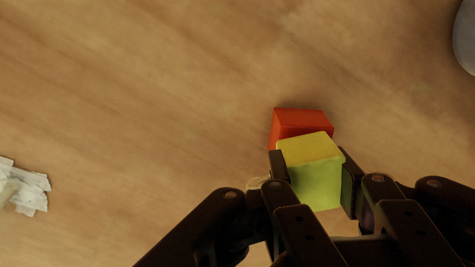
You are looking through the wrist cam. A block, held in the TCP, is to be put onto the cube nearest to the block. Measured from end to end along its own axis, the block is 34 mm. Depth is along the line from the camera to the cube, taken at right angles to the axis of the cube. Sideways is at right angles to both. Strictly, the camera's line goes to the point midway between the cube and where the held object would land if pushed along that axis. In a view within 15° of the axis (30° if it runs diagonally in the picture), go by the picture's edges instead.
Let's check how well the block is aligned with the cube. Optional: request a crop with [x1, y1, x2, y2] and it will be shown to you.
[210, 110, 340, 240]
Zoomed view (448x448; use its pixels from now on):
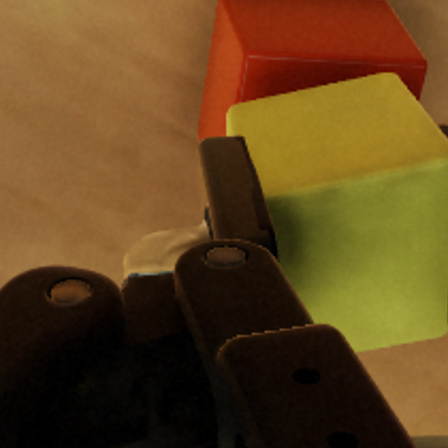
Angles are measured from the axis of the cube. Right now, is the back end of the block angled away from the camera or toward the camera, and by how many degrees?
Toward the camera, 7.2 degrees
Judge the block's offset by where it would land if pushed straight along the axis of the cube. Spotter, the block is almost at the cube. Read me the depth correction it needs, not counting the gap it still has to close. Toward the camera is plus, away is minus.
-2.8 mm
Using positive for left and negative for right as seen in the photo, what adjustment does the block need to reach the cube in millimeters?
-3.6 mm
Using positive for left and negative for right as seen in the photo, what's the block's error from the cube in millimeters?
+3.6 mm
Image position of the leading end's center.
(310, 164)
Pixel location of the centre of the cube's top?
(321, 139)
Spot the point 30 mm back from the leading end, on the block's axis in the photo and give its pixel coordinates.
(351, 254)
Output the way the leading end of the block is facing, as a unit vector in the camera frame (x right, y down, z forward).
[0.00, -0.35, 0.94]
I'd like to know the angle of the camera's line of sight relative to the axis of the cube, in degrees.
33.9°
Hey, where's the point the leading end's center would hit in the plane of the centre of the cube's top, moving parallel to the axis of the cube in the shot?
(297, 135)
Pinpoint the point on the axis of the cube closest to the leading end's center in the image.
(335, 168)
